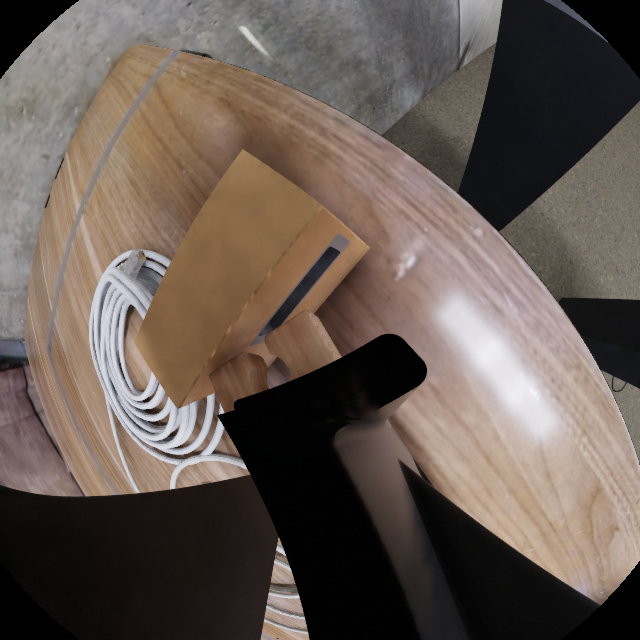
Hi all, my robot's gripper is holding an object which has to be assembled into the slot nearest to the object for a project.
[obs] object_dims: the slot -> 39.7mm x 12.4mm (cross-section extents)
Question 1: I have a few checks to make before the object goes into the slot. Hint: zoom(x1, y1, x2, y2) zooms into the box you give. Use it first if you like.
zoom(80, 150, 380, 450)
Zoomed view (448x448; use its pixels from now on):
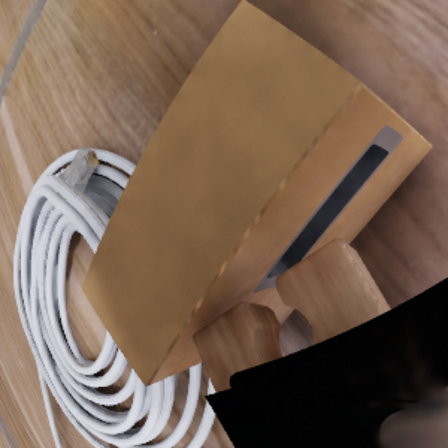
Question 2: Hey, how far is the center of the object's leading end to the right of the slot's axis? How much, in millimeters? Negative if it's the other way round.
-20.7
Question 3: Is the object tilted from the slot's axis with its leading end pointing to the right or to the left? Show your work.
Leading end at (270,292)
10 mm back along its center line: (291,333)
If it were straight, that would be at (302,326)
The difference has a component of 12.1 px to the left
At about 4.83 px/mm, that's 12.1 / 4.83 = 2.5 mm
Its back end leans asin(2.5 / 10) = 14° that way, so its leading end points to the right
Final answer: right
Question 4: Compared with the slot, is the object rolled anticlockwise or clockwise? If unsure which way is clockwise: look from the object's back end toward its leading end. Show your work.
Across its leading end, its midline runs from (205,336) to (347,241)
Matched to the slot, that would run from (218,335) to (337,237)
So it's rolled about 14° clockwise
Final answer: clockwise
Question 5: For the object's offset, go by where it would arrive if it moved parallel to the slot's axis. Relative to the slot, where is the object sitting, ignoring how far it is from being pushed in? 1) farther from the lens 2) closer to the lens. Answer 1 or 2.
2
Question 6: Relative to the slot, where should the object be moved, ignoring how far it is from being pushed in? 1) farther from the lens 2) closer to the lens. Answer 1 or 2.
1
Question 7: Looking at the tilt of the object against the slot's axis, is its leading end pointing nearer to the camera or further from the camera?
further
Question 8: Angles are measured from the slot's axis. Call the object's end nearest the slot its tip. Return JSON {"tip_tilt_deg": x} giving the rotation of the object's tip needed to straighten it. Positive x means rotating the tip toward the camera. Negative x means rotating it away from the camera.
{"tip_tilt_deg": 6}
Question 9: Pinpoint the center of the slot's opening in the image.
(327,214)
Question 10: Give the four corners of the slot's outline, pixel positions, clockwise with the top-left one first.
(373,143), (389,152), (291,272), (265,278)
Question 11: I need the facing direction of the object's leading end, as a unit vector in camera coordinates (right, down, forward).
[-0.48, -0.81, 0.32]
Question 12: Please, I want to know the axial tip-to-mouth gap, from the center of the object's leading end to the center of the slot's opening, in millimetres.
5.8 mm
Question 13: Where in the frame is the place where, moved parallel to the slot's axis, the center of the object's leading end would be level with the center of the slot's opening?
(253,272)
